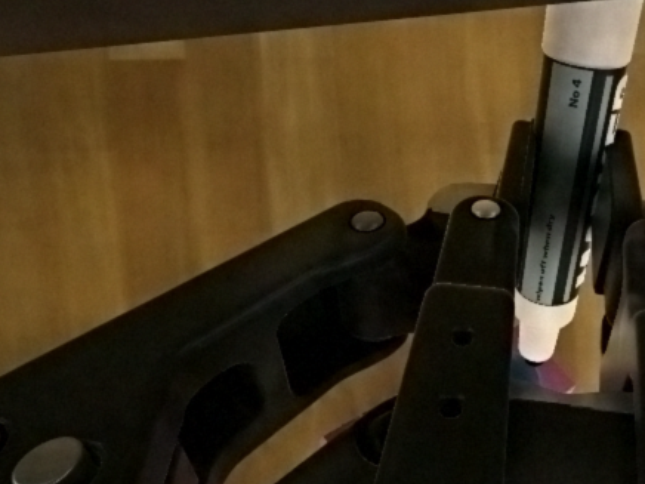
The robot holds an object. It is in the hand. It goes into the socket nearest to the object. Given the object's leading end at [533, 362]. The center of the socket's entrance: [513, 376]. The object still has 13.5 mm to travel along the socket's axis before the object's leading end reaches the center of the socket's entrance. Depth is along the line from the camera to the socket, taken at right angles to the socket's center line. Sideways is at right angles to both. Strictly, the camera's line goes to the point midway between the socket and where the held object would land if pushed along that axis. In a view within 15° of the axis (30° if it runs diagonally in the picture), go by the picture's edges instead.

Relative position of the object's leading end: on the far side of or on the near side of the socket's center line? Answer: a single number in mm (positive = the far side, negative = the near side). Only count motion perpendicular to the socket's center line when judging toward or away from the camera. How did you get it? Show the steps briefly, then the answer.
Leading end at [533, 362], socket at [513, 376]
Gap along the axis ≈ 13.5 mm
Pushed straight in, it lands at [518, 388]
Its miss has a component of 7.3 px to the near side
Scale that way ≈ 2.51 px/mm
Offset = 7.3 / 2.51 = 2.9 mm
Answer: -2.9

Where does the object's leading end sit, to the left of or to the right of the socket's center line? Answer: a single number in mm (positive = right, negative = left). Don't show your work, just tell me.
3.3

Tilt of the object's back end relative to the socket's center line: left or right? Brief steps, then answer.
Leading end at [533, 362]
50 mm back along its center line: [556, 226]
If it were straight, that would be at [603, 242]
The difference has a component of 48.4 px left
At about 3.95 px/mm, that's 48.4 / 3.95 = 12.3 mm
Its back end leans asin(12.3 / 50) = 14° that way, so its leading end points right
Answer: Left

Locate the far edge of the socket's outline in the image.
[524, 357]

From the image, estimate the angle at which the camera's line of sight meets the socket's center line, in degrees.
40°
